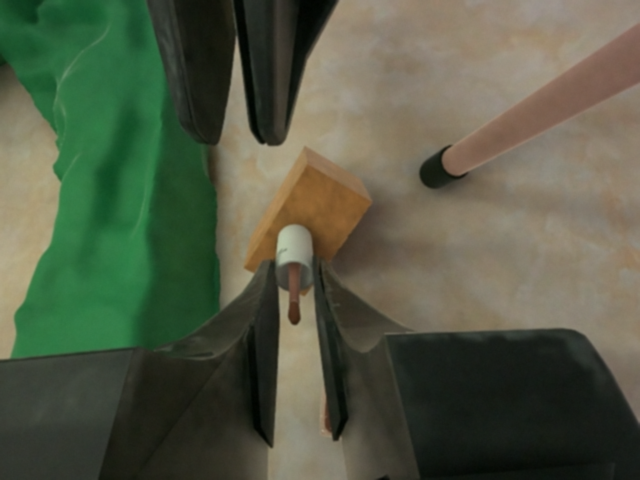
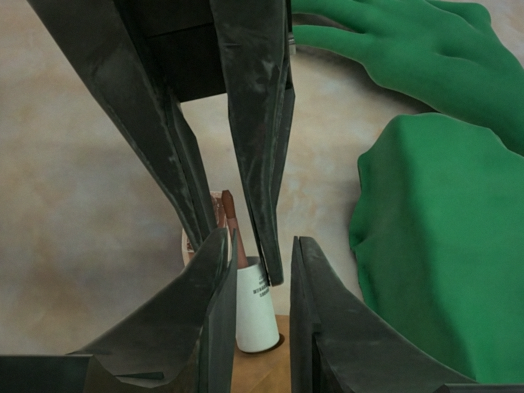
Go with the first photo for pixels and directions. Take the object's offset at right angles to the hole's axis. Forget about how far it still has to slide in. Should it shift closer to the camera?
No
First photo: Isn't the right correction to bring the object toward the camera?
No
